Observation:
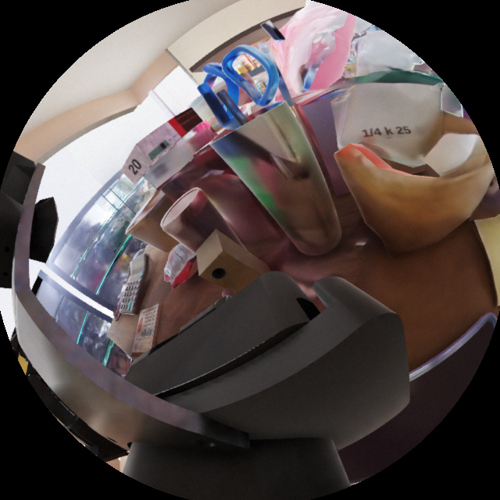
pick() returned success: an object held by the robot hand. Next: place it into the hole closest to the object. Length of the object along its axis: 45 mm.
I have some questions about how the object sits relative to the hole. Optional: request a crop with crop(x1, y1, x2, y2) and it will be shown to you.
crop(170, 240, 270, 340)
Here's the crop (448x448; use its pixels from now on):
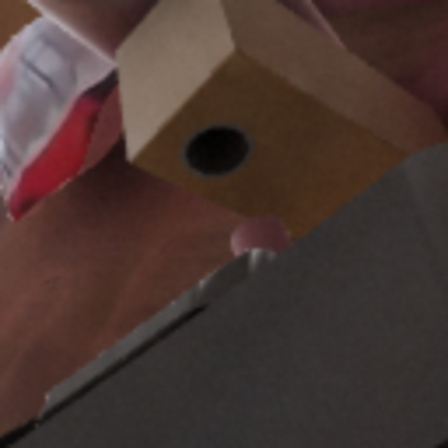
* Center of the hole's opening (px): (217, 151)
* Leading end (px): (257, 234)
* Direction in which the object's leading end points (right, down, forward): [-0.41, -0.59, 0.69]
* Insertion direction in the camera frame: [-0.30, -0.57, 0.77]
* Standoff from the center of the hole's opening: 15.0 mm
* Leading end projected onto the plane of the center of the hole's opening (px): (240, 174)
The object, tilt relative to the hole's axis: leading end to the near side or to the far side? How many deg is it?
Near side, 4 degrees
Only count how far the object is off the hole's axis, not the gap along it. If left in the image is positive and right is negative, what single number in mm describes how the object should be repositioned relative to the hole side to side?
+2.9 mm
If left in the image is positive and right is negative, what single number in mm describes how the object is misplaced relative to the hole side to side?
-2.9 mm
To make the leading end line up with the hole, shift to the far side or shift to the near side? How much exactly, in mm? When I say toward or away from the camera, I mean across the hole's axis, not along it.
Near side, 7.3 mm
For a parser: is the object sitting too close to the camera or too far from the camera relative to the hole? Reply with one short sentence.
It is too far from the camera.
